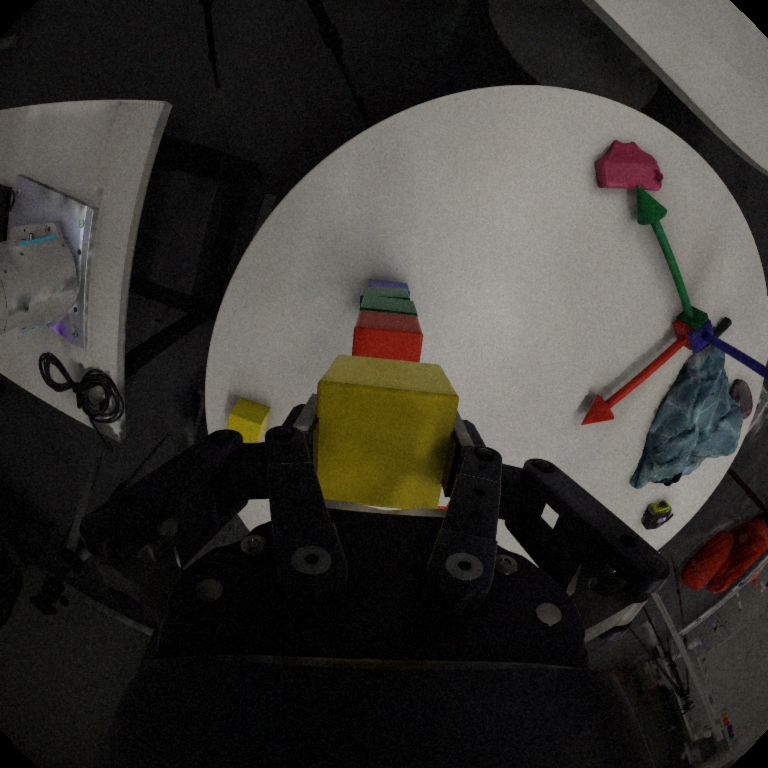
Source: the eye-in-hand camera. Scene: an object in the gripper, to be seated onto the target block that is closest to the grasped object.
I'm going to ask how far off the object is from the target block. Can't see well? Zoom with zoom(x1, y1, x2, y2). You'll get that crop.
zoom(290, 200, 610, 520)
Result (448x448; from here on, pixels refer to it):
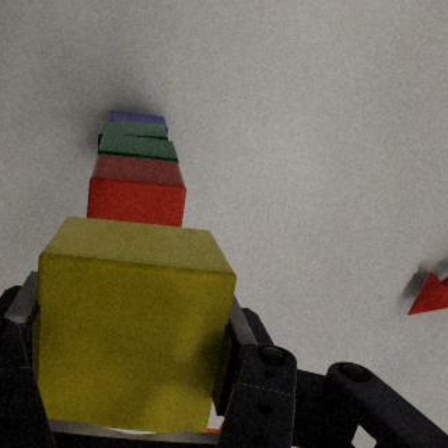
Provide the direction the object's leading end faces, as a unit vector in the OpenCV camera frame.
[0.00, -0.28, 0.96]
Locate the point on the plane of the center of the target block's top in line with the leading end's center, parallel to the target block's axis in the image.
(133, 202)
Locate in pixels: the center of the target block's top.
(133, 226)
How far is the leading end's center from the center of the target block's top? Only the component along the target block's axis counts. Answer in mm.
89.1 mm
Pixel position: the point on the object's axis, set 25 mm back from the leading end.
(130, 319)
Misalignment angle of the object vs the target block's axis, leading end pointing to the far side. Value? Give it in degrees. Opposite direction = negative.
10
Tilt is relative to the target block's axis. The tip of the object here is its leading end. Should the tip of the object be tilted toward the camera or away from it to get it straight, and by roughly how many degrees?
Toward the camera, 10°
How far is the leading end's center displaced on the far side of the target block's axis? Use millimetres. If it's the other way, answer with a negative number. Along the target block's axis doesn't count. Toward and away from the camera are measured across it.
-13.6
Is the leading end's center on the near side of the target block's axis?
Yes
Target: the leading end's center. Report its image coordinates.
(131, 291)
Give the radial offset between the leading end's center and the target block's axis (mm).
13.6
